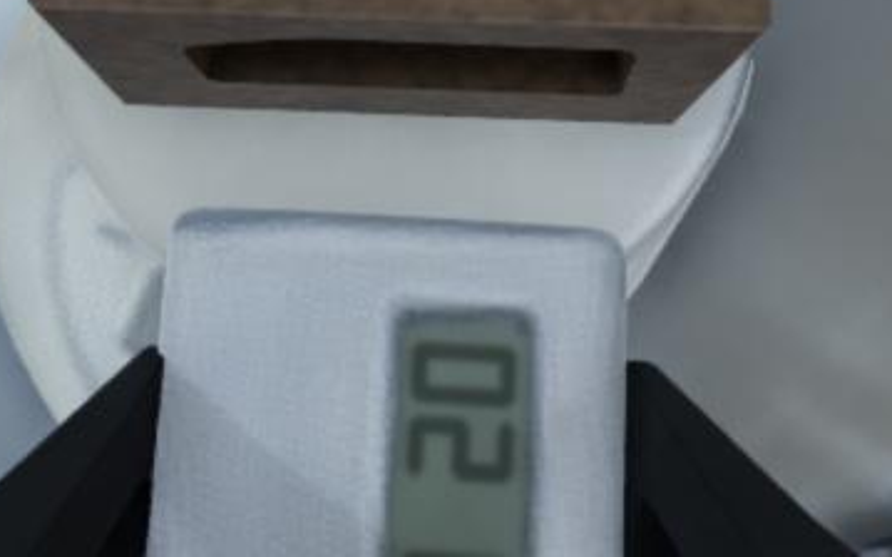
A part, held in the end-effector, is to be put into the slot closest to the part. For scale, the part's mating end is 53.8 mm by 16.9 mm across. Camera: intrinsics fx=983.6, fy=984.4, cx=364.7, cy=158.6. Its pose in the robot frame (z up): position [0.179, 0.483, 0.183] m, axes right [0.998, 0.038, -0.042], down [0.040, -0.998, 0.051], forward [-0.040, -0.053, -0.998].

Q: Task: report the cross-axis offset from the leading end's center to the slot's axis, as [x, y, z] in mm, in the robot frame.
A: [0.4, 0.5, 1.5]
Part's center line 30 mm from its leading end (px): (385, 482)
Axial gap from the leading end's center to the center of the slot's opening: 19 mm
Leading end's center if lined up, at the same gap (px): (402, 218)
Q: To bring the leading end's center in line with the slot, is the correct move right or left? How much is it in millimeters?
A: 0 mm
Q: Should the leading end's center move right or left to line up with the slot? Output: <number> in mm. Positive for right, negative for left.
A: 0
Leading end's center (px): (399, 220)
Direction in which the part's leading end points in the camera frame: [0.06, -0.98, 0.17]
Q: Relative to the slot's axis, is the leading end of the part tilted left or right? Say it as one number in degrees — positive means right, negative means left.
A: 1
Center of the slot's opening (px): (408, 66)
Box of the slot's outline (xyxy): [186, 38, 634, 95]
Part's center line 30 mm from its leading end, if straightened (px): (388, 484)
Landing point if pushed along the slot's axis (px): (405, 70)
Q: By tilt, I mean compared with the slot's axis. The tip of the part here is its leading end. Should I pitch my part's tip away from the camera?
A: Yes.
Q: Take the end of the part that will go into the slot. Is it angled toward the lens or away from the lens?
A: Toward the lens
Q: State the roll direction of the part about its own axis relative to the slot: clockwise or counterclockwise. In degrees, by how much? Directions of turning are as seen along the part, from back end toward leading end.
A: Clockwise, 1 deg
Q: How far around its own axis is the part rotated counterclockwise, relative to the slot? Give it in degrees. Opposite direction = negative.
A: -1
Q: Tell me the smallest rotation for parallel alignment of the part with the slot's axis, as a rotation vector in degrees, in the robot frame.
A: [-3, 0, 1]
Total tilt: 4 deg
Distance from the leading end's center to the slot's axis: 2 mm
